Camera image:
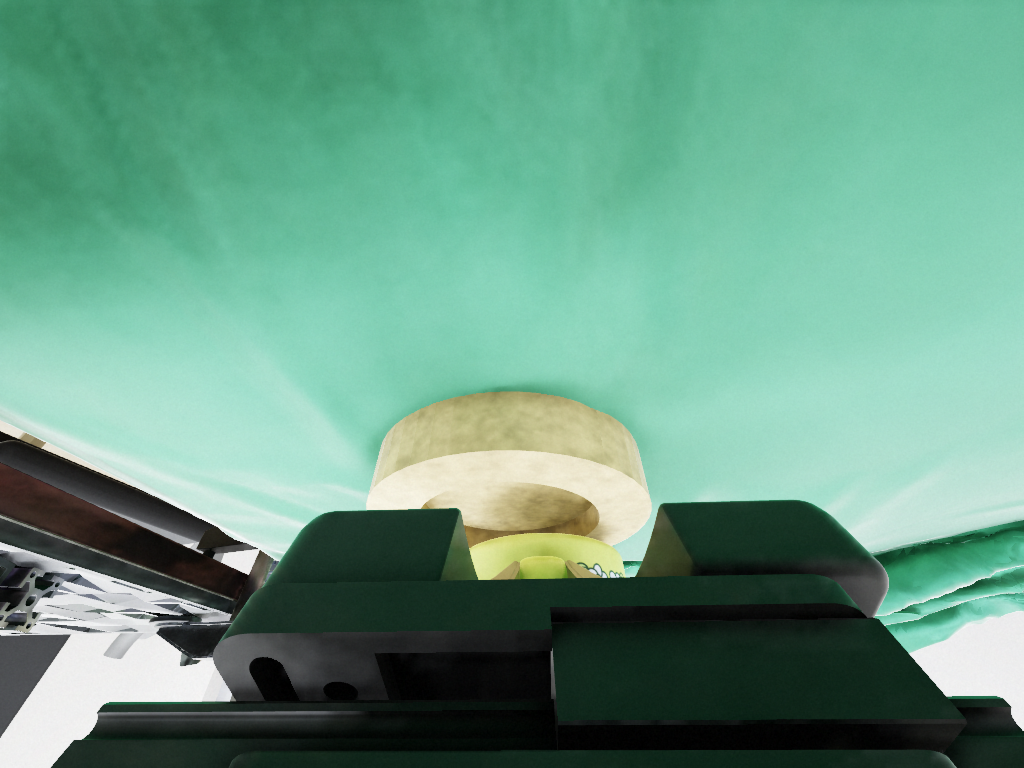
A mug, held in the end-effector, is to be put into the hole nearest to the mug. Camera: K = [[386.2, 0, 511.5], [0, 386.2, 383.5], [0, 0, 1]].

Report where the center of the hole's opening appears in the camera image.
(509, 522)
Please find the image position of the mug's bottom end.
(539, 560)
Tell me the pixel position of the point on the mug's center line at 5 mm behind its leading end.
(539, 570)
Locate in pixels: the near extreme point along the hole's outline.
(505, 482)
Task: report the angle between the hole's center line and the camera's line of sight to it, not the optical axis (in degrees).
69
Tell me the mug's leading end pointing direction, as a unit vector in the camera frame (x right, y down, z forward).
[0.00, -0.75, 0.66]
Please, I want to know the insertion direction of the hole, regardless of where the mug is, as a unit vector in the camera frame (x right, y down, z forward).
[0.00, -0.76, 0.65]
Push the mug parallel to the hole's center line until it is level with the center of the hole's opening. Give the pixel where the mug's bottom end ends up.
(538, 536)
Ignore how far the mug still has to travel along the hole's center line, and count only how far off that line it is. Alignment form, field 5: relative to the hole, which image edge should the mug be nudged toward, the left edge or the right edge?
Left edge
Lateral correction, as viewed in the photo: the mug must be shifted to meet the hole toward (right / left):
Left
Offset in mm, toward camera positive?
-20.6 mm
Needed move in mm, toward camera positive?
20.6 mm
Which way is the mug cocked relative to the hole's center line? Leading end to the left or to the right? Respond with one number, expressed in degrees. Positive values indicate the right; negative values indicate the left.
0
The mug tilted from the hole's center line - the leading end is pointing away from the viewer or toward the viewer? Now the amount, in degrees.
0 degrees
